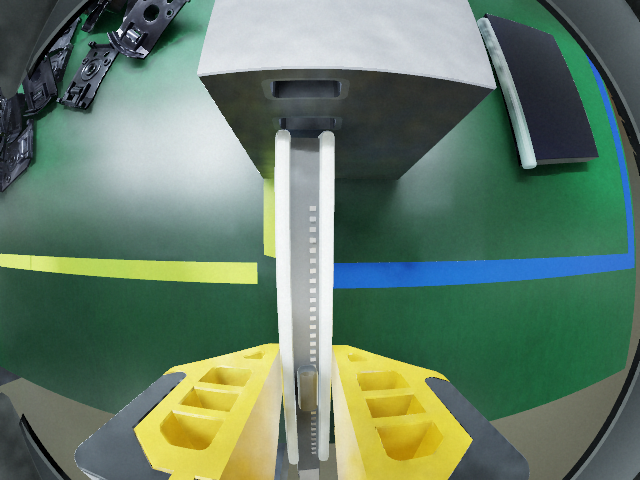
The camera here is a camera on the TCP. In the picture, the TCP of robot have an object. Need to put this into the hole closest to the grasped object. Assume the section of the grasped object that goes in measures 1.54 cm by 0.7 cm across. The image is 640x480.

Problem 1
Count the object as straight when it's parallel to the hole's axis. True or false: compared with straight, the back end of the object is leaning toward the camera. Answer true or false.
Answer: false
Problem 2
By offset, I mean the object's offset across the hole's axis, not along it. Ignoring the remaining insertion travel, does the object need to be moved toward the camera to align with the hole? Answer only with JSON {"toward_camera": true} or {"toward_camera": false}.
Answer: {"toward_camera": false}
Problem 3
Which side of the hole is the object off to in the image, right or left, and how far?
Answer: Left, 1 mm
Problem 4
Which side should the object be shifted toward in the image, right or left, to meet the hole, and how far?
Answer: Right, 1 mm
